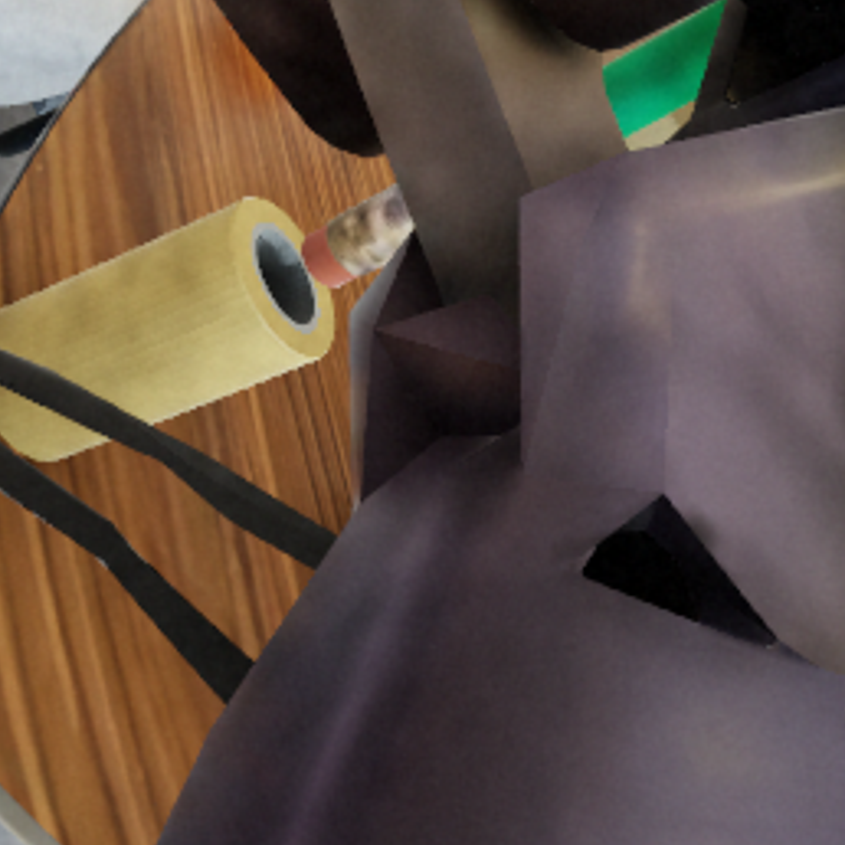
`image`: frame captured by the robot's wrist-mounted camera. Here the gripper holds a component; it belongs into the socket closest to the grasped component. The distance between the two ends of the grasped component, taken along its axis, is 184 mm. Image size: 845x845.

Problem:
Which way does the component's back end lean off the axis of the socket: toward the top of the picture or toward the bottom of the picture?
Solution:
up

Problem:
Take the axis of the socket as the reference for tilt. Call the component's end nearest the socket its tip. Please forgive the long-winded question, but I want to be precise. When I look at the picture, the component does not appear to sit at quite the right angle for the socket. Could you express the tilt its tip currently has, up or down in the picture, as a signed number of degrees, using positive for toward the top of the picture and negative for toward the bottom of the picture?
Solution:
-4°

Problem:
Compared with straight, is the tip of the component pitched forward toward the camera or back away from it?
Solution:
The tip is pitched back away from the camera.

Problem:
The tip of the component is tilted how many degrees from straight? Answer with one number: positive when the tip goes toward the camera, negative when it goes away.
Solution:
-13°

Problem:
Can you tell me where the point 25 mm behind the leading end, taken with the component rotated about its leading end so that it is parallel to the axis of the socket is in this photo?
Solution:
(461, 199)

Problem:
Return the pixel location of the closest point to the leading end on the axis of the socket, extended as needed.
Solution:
(318, 262)

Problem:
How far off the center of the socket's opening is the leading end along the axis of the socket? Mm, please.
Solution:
6 mm

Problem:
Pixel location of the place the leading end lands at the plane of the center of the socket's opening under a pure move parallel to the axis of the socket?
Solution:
(286, 277)

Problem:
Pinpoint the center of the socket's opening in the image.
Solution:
(285, 276)

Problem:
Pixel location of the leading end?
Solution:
(319, 263)
